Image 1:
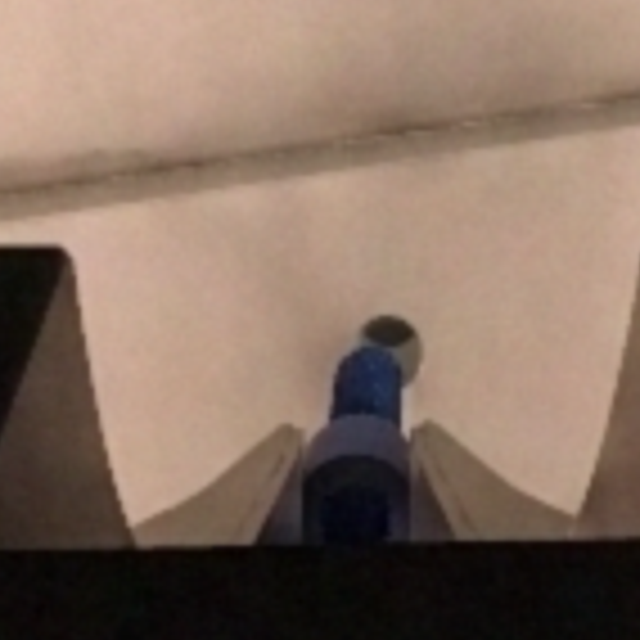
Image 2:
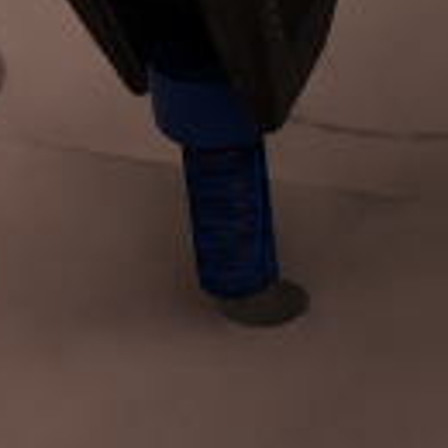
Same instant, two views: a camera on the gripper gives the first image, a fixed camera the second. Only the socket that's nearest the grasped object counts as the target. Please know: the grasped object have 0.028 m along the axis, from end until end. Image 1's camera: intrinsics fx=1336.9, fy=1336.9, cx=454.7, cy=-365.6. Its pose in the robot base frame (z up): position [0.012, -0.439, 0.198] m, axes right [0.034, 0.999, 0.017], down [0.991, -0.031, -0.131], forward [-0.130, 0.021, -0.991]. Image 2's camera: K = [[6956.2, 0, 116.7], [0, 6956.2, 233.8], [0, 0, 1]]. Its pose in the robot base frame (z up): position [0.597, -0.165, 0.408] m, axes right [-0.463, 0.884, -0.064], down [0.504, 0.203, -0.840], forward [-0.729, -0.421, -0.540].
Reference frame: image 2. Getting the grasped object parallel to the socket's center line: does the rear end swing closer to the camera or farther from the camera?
farther
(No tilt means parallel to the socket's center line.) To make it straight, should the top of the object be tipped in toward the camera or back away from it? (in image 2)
It should be tipped 4 degrees back away from the camera.
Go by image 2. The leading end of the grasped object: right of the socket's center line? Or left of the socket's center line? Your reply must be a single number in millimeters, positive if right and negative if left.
-2
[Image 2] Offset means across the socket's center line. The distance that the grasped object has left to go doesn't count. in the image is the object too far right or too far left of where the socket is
too far left
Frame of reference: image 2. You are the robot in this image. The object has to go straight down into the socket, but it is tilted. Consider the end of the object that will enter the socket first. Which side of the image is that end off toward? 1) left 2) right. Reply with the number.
2
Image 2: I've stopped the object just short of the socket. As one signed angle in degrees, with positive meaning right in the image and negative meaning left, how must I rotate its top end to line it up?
3°
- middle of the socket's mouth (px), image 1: [386, 354]
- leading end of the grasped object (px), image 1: [368, 378]
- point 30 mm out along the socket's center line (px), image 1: [376, 471]
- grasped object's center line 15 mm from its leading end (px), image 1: [361, 446]
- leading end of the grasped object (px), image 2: [238, 274]
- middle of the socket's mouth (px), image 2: [263, 301]
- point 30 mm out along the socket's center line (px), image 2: [247, 49]
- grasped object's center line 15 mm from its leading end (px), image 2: [223, 155]
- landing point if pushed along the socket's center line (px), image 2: [240, 304]
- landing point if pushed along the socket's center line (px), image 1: [370, 366]
